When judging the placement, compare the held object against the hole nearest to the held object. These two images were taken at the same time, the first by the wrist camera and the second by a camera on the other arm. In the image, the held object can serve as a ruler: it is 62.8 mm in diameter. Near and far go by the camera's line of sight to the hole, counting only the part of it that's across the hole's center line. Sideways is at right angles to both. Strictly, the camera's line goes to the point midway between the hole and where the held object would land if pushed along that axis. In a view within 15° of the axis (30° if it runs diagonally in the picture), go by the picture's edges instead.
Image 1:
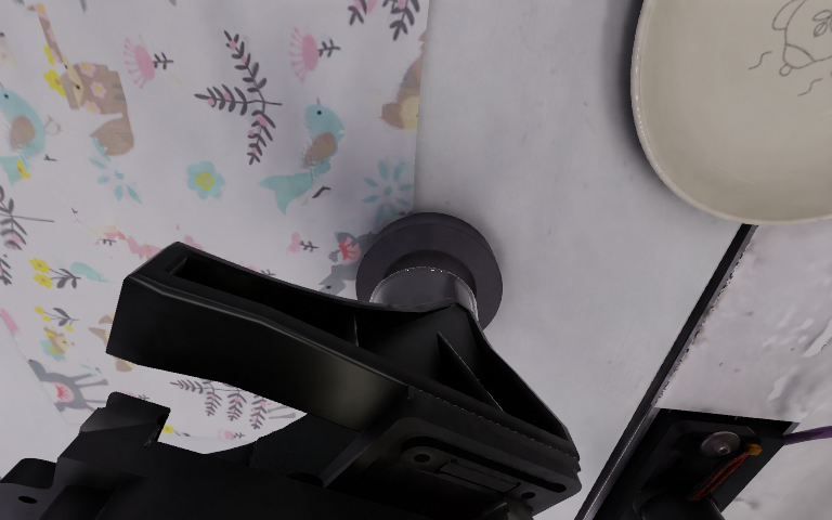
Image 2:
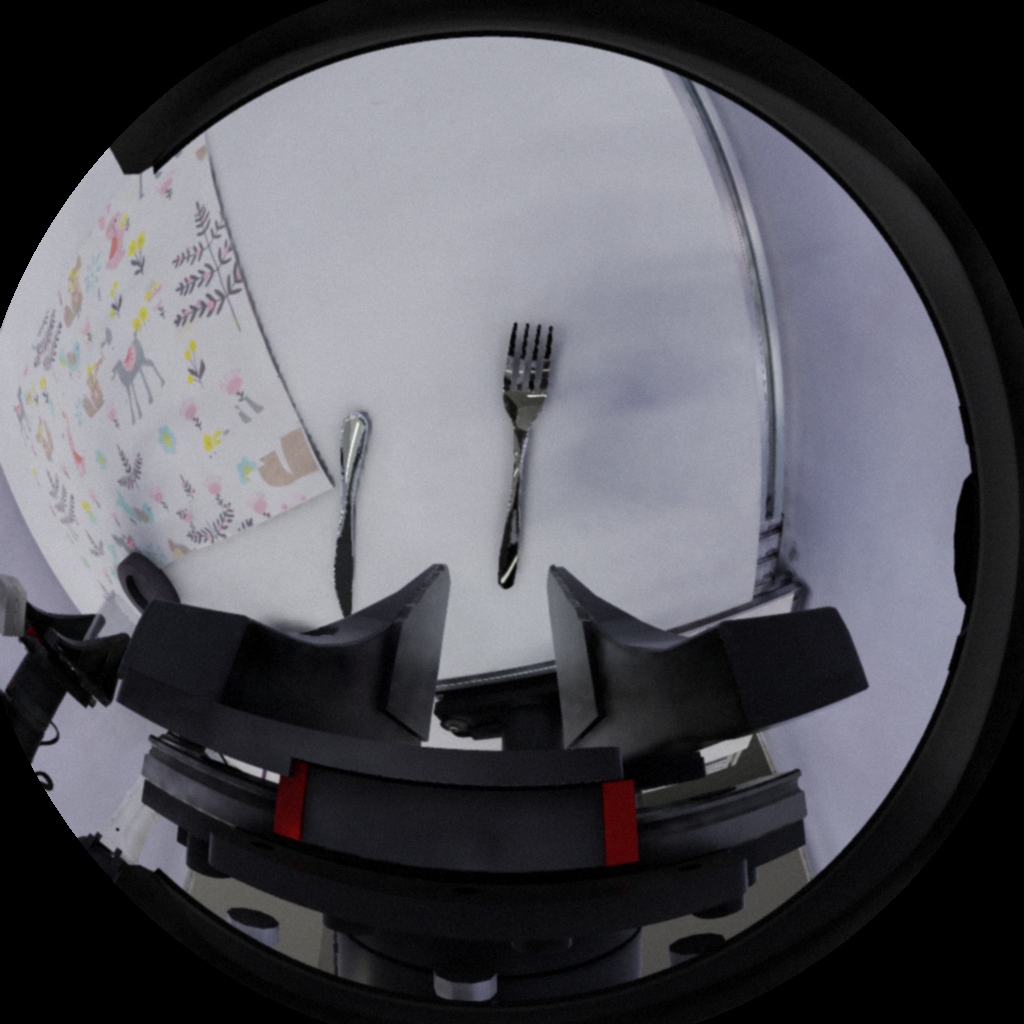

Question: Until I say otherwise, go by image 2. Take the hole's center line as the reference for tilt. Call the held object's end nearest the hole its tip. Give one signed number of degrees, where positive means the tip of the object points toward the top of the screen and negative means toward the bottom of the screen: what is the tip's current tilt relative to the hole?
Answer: 2
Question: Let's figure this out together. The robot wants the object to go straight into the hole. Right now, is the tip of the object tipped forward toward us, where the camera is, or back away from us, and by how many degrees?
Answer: Forward toward us, 7 degrees.
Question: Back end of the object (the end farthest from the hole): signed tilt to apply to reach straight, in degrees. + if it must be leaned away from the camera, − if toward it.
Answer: -7°
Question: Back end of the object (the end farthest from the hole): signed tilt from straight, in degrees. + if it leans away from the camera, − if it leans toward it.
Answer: 7°
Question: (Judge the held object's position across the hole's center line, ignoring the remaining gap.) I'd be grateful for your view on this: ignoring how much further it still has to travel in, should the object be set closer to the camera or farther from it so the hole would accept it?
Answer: farther
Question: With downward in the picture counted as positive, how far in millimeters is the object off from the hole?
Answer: -2.2 mm
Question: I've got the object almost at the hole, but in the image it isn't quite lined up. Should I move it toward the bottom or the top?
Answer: bottom
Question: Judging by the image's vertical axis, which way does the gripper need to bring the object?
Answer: Down
